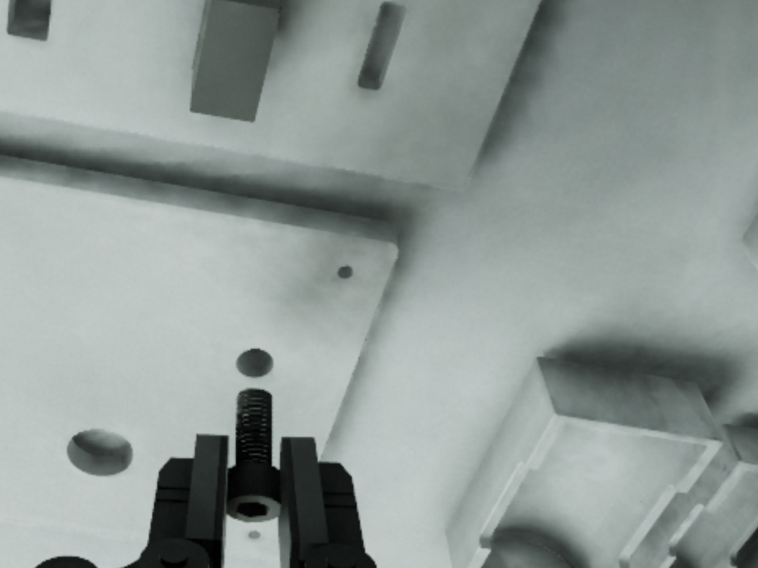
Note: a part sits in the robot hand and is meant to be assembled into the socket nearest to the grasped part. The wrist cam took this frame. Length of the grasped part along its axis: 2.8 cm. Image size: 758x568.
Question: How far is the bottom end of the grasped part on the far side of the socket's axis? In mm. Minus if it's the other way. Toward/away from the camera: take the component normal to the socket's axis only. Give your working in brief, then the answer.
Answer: Leading end at (254, 396), socket at (255, 363)
Gap along the axis ≈ 16.7 mm
Pushed straight in, it lands at (253, 347)
Its miss has a component of 15.7 px nearer to the camera
Scale that way ≈ 3.26 px/mm
Offset = 15.7 / 3.26 = 4.8 mm
Final answer: -4.8

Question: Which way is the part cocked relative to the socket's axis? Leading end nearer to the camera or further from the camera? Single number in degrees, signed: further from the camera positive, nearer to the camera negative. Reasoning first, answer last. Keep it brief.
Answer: If it were straight, the part would be seen about 42° from end-on
It's seen about 57° from end-on
Its back end leans 57 - 42 = 15° further from the camera, so its leading end points nearer to the camera
Final answer: -15

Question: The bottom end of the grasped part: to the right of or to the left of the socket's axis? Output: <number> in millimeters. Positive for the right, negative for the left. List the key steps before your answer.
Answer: Leading end at (254, 396), socket at (255, 363)
Gap along the axis ≈ 16.7 mm
Pushed straight in, it lands at (253, 347)
Its miss has a component of 1.1 px to the left
Scale that way ≈ 4.29 px/mm
Offset = 1.1 / 4.29 = 0.3 mm
Final answer: -0.3
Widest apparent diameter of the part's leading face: 36 px
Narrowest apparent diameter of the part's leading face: 20 px
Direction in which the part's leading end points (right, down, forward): [0.06, -0.82, 0.57]
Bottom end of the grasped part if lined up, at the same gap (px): (255, 412)
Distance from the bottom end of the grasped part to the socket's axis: 4.8 mm
